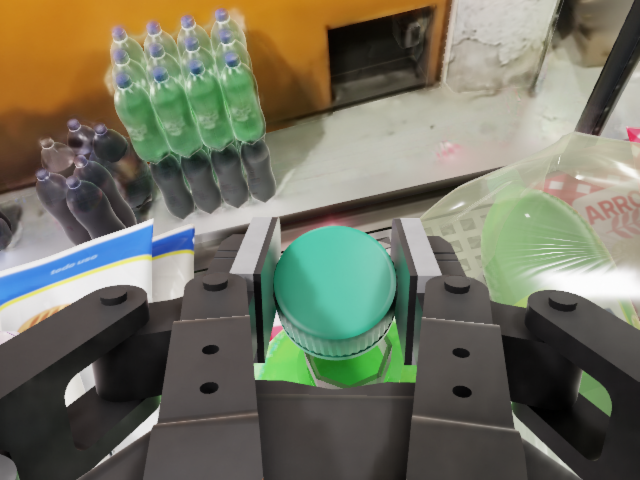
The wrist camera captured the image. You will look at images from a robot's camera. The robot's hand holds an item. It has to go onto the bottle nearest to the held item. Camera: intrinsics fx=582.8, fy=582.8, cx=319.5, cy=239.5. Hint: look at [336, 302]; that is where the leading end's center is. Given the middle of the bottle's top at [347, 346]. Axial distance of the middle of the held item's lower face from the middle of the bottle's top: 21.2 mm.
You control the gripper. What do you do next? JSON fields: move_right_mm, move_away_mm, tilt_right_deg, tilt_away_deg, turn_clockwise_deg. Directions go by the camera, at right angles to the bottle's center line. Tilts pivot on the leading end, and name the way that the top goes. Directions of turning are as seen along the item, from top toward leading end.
{"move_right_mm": 2.2, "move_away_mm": -4.2, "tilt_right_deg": -1, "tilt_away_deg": 6, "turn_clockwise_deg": 0}
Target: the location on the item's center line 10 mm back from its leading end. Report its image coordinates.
[335, 288]
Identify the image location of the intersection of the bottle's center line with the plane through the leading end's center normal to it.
[345, 315]
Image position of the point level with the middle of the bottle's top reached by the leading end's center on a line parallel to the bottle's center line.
[339, 334]
